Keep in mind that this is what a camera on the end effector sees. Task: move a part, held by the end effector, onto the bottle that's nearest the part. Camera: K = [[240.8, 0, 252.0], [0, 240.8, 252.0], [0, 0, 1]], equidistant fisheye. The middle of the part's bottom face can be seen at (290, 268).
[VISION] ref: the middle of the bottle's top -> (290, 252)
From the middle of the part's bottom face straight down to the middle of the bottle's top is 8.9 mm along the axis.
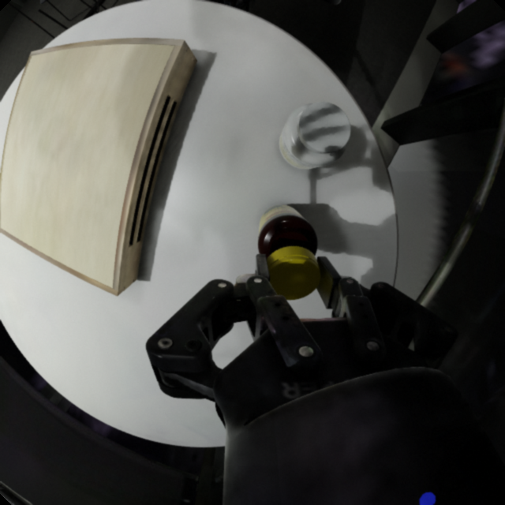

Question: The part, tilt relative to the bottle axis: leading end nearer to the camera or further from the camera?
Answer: nearer
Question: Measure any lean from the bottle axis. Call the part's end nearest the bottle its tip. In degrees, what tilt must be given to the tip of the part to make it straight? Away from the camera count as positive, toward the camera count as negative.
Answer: +19°
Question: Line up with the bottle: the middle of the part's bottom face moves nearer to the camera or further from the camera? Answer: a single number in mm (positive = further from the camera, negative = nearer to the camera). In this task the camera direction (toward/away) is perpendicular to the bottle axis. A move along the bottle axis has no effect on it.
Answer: -8.3
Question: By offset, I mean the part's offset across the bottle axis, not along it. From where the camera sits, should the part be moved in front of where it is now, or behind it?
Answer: in front
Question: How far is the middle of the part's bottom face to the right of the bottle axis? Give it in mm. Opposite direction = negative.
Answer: -3.7
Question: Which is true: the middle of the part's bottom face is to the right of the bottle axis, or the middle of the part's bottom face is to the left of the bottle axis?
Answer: left
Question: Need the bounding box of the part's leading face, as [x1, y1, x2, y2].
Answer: [263, 245, 317, 287]
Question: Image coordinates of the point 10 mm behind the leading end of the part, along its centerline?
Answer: (292, 277)
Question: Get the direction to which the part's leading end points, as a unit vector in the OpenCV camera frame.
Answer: [-0.01, -0.60, 0.80]
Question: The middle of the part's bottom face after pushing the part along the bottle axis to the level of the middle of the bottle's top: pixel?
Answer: (289, 264)
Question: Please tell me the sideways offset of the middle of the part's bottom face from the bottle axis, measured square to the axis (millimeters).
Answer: 9.1 mm
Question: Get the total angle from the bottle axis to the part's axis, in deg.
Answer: 20°
